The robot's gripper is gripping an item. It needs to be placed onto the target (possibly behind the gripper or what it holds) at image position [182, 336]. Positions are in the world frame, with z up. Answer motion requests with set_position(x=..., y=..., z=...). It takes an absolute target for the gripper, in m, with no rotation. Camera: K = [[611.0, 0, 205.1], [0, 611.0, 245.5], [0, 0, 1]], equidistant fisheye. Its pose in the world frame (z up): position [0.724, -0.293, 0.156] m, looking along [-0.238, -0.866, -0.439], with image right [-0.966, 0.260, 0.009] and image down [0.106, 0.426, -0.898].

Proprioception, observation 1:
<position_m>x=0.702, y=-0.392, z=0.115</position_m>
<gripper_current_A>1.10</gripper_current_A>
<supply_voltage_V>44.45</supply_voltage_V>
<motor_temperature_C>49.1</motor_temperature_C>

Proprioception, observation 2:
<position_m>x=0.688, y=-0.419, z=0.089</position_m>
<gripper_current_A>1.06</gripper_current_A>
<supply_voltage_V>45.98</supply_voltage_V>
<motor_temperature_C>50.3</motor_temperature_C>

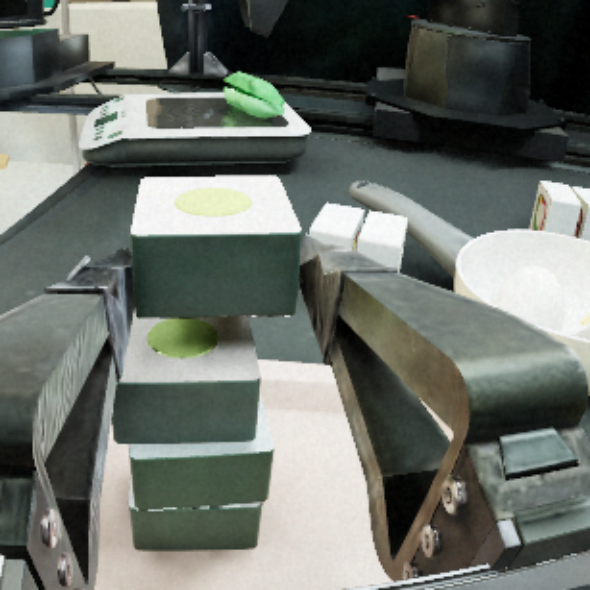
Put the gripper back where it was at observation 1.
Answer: set_position(x=0.702, y=-0.392, z=0.115)
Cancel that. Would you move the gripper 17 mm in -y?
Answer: set_position(x=0.688, y=-0.436, z=0.089)
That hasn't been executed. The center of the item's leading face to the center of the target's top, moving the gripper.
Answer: set_position(x=0.696, y=-0.418, z=0.074)
